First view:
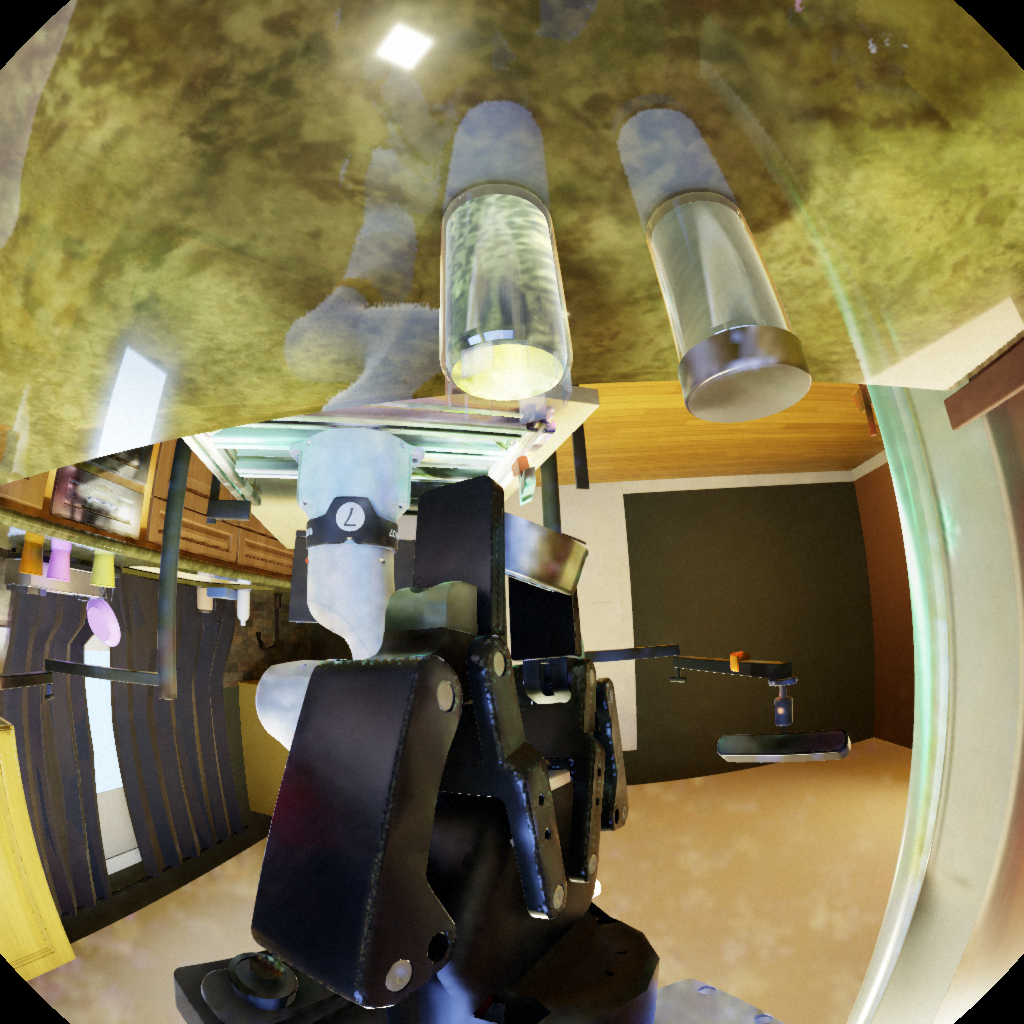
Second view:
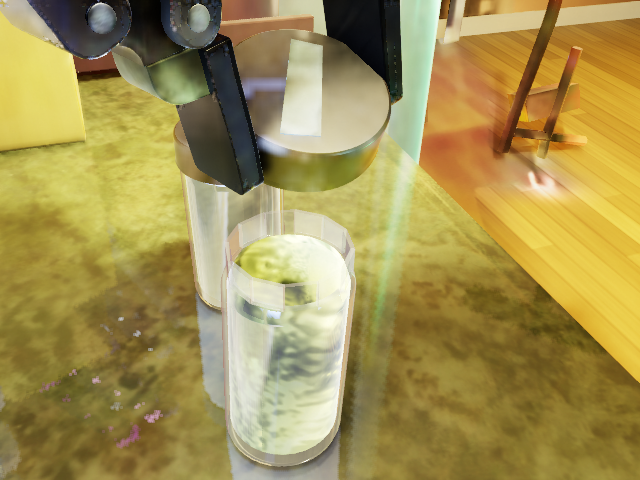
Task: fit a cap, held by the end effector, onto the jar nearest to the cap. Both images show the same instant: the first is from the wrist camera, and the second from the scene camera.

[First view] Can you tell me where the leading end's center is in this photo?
(513, 526)
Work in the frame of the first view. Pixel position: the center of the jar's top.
(508, 399)
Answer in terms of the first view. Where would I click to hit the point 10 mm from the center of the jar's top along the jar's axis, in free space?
(509, 428)
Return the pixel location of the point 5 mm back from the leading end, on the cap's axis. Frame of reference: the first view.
(507, 543)
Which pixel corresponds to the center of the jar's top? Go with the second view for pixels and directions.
(289, 245)
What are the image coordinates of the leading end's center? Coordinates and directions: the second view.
(296, 124)
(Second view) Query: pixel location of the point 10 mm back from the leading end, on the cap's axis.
(303, 97)
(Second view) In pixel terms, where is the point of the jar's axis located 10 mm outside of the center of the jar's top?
(289, 217)
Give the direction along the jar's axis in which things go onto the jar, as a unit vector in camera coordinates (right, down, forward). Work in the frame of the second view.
[-0.03, 0.81, 0.59]
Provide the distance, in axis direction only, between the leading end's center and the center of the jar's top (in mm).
40 mm
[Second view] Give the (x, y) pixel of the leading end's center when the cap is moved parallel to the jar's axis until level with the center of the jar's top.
(295, 244)
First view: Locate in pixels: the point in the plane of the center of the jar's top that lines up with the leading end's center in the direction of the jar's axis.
(508, 401)
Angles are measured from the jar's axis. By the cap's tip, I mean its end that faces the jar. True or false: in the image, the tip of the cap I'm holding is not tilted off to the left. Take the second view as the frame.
False
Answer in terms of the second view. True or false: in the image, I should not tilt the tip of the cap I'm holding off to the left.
True
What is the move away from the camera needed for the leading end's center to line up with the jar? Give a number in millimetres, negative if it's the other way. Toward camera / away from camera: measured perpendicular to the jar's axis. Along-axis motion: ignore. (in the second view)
-1
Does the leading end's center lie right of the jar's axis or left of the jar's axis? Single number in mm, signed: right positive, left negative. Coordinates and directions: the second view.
2
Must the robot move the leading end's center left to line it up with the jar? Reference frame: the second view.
Yes
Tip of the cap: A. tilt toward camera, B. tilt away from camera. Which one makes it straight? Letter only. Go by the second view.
A
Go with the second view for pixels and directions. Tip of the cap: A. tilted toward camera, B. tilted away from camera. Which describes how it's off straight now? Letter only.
B
